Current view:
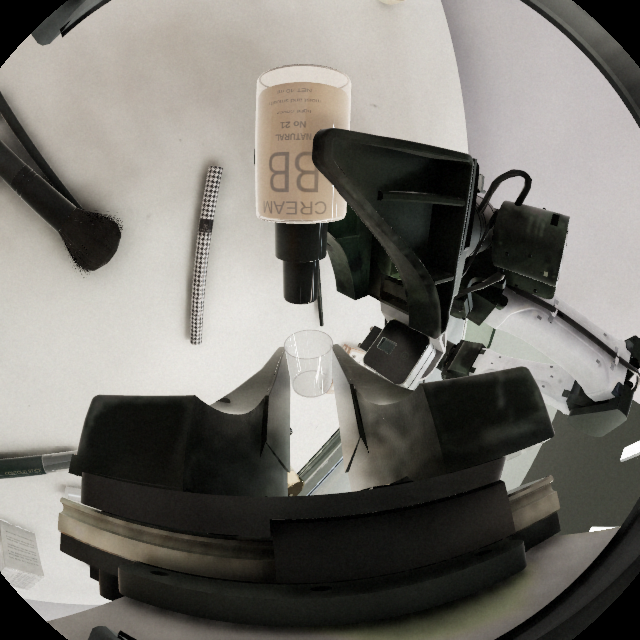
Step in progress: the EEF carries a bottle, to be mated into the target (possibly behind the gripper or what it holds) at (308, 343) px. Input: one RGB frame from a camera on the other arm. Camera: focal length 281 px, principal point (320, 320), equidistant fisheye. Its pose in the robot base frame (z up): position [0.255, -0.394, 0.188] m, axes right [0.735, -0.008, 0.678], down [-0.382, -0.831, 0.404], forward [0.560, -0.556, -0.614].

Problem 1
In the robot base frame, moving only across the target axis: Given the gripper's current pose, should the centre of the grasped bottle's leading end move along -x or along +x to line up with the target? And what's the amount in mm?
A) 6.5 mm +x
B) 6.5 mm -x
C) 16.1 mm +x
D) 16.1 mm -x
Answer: B

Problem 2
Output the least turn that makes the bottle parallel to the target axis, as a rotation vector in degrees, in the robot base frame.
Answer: [-1, 0, 5]

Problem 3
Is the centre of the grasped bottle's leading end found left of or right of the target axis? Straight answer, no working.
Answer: Left

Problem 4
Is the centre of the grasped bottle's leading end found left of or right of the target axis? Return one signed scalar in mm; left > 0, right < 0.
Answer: +1.8

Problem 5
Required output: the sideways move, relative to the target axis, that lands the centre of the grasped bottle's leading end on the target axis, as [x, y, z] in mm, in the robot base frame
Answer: [-6.5, 0.6, 11.4]

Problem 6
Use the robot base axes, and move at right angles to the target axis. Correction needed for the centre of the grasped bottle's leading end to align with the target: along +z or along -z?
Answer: +z

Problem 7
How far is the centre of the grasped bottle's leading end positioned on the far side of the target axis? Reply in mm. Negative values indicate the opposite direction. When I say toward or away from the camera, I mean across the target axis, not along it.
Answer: +13.0

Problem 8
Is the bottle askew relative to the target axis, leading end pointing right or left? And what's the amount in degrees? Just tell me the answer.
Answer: 4.2° left

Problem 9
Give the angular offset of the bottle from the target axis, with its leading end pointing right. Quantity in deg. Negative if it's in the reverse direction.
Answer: -4.2

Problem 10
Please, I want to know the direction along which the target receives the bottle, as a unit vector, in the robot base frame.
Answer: [0.00, -1.00, 0.05]

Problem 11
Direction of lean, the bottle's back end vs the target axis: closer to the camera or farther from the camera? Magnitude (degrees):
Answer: 2.3° farther

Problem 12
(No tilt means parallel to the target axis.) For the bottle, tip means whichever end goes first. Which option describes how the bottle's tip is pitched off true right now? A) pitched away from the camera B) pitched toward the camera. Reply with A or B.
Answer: B

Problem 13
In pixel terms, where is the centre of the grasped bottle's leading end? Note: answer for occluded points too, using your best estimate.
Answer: (300, 298)

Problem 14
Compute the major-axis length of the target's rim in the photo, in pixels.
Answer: 47

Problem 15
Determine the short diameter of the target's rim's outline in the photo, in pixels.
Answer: 28

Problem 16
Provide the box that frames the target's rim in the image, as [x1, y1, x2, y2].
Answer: [285, 330, 331, 358]

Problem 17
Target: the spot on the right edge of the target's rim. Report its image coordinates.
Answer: (331, 341)

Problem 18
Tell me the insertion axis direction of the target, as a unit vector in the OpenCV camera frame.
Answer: [0.04, 0.85, 0.53]

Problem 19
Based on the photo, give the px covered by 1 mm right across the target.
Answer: 2.2

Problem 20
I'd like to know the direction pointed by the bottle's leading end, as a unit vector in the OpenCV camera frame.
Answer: [-0.03, 0.87, 0.49]

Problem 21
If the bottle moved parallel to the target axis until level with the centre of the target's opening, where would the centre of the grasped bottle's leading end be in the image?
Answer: (303, 328)

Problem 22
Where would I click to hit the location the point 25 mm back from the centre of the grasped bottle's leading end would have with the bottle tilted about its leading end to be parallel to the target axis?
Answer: (296, 246)

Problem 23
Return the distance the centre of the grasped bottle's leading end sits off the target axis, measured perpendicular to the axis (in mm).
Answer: 13.1
